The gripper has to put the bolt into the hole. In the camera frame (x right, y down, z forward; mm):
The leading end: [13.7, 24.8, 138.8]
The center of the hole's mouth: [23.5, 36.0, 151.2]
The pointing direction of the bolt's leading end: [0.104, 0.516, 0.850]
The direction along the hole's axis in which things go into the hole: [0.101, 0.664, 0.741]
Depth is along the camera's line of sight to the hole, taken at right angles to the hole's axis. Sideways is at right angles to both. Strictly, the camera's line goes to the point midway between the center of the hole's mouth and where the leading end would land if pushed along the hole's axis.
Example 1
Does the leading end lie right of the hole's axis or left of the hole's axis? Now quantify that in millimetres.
8.0 mm left

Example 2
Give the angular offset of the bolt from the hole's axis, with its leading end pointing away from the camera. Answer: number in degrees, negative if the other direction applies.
+11

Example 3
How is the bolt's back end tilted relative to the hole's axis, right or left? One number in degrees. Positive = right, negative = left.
+1
